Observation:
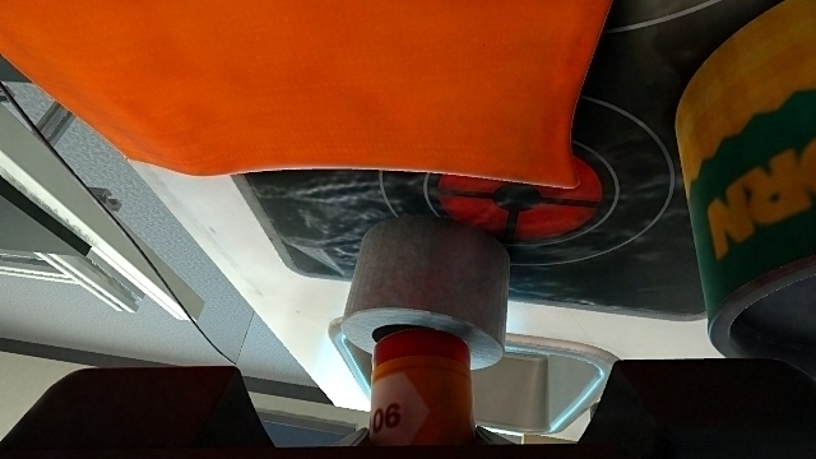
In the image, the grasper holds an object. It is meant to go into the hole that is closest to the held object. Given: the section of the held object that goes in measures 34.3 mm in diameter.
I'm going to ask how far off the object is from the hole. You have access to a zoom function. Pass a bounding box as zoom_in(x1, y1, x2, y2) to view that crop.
zoom_in(330, 269, 520, 459)
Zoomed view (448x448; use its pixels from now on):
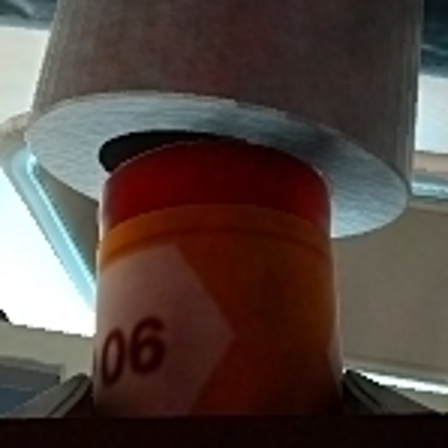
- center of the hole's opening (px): x=214, y=176
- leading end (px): x=214, y=188
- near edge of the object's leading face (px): x=220, y=132
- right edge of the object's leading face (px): x=326, y=191
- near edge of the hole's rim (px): x=220, y=134
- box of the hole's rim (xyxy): [98, 129, 333, 217]
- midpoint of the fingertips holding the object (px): x=207, y=400
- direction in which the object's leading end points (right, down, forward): [0.00, -0.76, 0.65]
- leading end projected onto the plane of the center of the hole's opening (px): x=218, y=165
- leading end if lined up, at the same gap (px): x=210, y=200
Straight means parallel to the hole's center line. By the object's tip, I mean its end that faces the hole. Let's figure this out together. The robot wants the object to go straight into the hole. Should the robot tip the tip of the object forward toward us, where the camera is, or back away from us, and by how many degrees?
Forward toward us, 9 degrees.
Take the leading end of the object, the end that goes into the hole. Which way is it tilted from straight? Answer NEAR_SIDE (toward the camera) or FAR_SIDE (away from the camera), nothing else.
FAR_SIDE
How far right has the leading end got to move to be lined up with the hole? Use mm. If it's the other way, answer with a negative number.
-0.3
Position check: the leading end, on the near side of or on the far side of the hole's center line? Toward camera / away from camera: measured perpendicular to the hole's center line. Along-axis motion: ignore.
near side
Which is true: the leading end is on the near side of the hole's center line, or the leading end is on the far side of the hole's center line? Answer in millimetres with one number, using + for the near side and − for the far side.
+5.7
